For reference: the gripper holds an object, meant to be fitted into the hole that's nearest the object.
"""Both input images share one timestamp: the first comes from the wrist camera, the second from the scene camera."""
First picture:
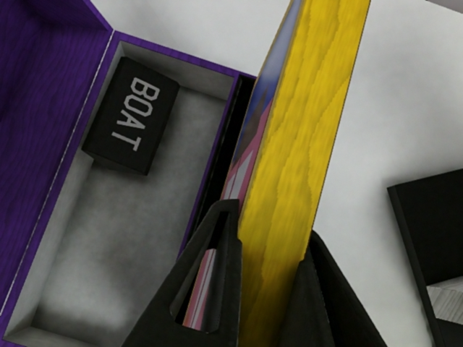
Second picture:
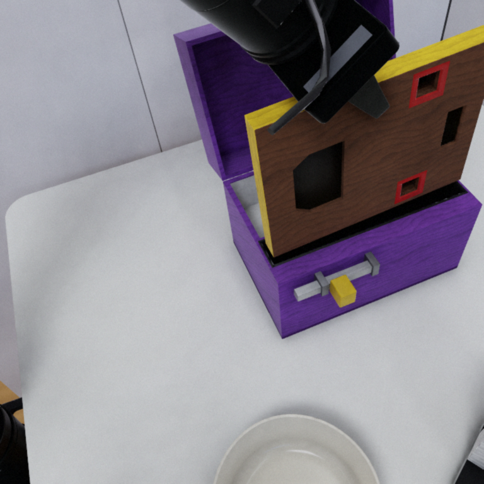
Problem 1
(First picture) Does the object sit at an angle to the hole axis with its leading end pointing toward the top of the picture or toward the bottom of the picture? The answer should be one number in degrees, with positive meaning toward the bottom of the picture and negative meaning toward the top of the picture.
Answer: -3

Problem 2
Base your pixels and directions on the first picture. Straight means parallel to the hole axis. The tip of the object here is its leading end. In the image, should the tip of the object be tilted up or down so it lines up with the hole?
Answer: down

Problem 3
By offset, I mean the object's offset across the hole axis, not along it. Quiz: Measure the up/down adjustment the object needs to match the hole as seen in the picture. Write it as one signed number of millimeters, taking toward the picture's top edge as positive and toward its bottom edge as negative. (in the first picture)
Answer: +4.3 mm

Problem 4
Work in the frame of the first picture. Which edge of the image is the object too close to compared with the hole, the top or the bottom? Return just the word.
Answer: bottom

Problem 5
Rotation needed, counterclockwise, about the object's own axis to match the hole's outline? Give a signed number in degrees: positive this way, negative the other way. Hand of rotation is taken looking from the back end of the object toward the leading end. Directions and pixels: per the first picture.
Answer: -1
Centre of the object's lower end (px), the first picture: [226, 231]
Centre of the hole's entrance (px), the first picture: [218, 224]
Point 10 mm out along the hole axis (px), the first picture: [219, 223]
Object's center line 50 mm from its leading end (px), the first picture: [236, 230]
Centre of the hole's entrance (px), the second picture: [364, 216]
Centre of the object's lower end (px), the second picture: [364, 211]
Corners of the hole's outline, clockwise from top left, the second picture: [259, 241], [446, 171], [465, 191], [272, 265]
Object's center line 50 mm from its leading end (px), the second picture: [368, 167]
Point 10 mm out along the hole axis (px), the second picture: [365, 208]
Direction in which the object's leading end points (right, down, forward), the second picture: [0.14, 0.60, 0.79]
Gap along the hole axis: 12.5 mm
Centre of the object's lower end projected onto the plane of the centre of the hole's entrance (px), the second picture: [363, 221]
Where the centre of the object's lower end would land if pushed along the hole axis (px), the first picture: [224, 232]

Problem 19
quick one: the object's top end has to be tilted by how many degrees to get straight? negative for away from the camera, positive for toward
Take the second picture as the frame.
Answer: -2°
